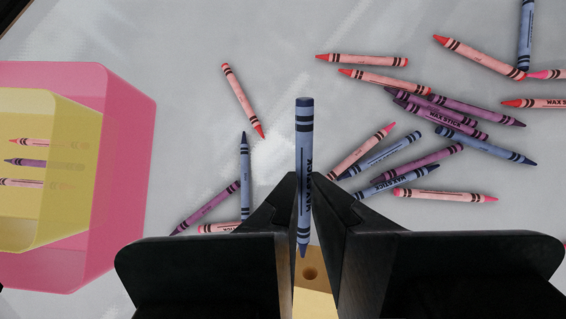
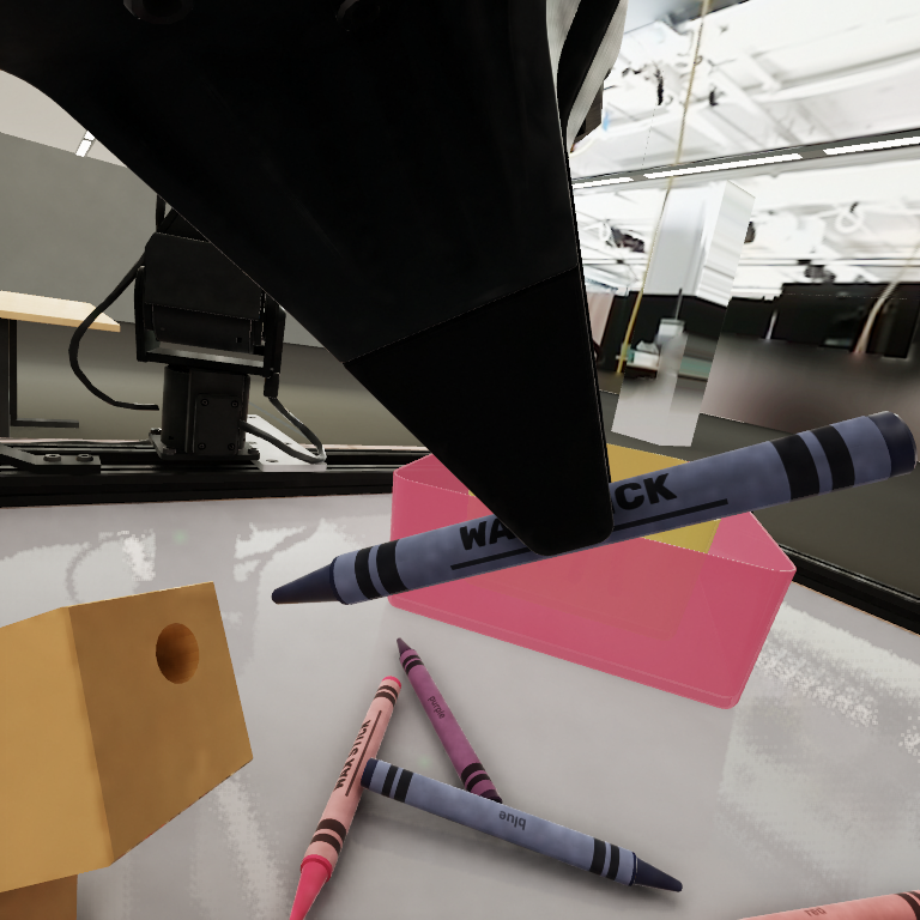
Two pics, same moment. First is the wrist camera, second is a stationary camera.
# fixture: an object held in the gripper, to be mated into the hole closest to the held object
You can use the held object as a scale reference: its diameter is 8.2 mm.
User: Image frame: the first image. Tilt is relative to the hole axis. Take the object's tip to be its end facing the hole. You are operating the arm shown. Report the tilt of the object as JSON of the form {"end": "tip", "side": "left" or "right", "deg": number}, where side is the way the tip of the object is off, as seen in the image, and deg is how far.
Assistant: {"end": "tip", "side": "left", "deg": 7}

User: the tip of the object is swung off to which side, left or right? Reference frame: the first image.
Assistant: left

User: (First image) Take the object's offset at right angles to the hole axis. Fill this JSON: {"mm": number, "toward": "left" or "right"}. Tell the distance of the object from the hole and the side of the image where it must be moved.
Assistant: {"mm": 2.9, "toward": "right"}

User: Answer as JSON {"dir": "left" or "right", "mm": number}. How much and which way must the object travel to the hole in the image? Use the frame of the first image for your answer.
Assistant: {"dir": "right", "mm": 2.9}

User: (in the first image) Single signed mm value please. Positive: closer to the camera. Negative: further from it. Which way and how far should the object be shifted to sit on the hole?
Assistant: -3.3

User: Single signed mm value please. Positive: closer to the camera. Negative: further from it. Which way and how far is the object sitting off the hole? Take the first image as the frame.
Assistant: 3.3
